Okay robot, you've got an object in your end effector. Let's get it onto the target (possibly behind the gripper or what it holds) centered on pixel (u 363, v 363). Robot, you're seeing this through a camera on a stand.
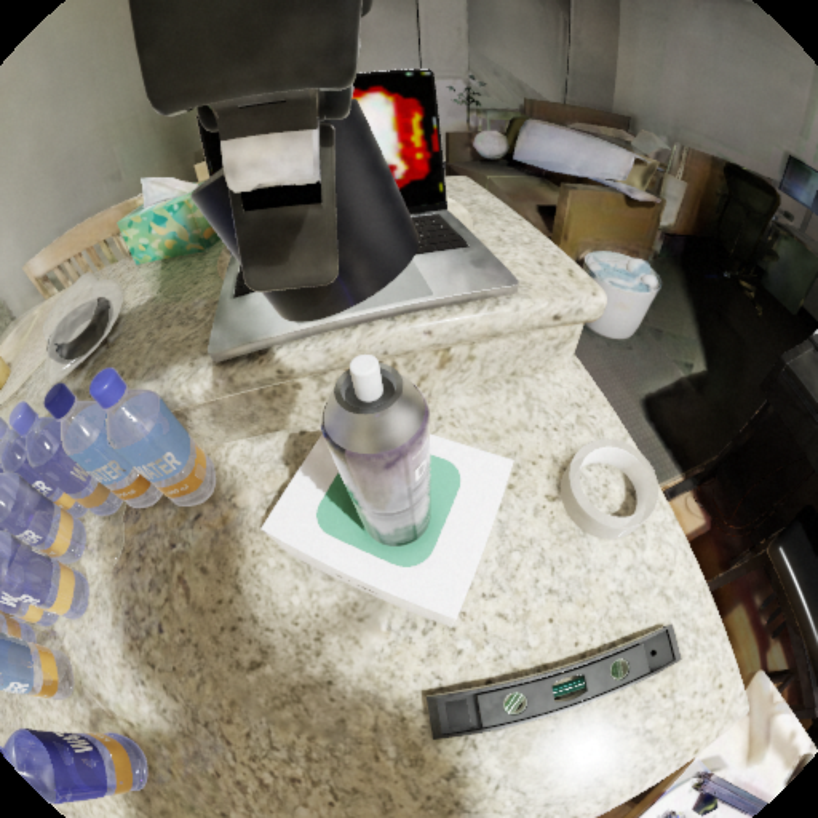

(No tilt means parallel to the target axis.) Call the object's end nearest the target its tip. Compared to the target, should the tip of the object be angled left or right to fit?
Left.
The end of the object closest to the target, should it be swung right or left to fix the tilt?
It should be swung left.
